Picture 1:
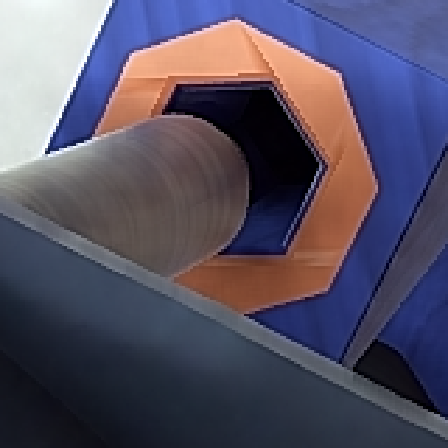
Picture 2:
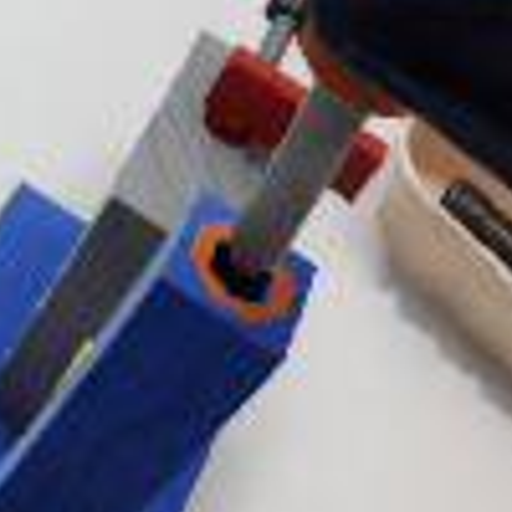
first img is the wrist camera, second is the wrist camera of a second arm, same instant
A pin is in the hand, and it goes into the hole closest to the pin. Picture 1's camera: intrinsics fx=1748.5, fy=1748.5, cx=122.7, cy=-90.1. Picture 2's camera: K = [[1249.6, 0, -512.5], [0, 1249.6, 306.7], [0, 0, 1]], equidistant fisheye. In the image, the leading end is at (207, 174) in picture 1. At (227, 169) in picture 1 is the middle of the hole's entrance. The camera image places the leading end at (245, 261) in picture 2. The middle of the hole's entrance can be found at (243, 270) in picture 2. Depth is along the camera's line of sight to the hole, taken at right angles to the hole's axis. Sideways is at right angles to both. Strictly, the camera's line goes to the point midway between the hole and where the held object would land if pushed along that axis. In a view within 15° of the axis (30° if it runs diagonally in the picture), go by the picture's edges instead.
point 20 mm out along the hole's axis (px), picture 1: (134, 227)
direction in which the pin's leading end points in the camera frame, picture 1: [0.42, -0.03, 0.91]
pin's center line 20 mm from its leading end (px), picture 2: (294, 182)
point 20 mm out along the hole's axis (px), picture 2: (300, 195)
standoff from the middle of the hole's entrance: 2.3 mm
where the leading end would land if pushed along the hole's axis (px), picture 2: (239, 269)
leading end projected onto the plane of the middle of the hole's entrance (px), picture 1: (216, 169)
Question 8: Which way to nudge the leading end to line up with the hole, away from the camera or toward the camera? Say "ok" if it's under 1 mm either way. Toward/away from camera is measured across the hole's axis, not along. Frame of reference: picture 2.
ok
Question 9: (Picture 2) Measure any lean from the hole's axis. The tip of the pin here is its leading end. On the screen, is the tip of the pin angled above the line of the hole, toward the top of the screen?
No
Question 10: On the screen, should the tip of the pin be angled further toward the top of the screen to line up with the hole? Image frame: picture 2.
Yes
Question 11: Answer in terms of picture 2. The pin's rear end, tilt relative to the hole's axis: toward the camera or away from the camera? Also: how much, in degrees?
3° toward
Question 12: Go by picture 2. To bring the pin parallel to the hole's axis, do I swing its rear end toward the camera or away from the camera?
away
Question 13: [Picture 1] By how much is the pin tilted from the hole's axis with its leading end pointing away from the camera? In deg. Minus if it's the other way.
-4
